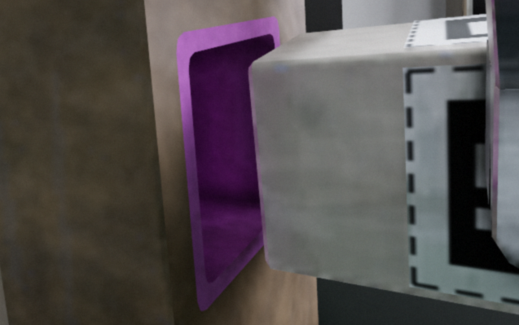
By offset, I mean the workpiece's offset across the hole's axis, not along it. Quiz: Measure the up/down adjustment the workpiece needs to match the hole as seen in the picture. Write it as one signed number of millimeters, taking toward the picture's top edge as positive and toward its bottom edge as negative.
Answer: -1 mm
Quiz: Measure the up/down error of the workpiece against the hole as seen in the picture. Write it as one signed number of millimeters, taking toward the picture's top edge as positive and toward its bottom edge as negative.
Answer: +1 mm
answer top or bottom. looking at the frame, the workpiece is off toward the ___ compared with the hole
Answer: top
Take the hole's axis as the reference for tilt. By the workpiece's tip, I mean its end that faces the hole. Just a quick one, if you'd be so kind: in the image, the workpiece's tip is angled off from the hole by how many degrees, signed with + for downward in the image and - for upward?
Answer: +2°
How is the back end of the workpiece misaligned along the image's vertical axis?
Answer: Tilted up
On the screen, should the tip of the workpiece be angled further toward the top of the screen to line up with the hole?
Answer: Yes
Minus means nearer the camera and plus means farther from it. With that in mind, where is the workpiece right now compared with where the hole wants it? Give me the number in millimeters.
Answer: +5 mm
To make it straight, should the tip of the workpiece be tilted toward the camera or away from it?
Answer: The tip should be tilted 4° away from the camera.
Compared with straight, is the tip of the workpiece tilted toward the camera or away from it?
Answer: The tip is tilted 4° toward the camera.
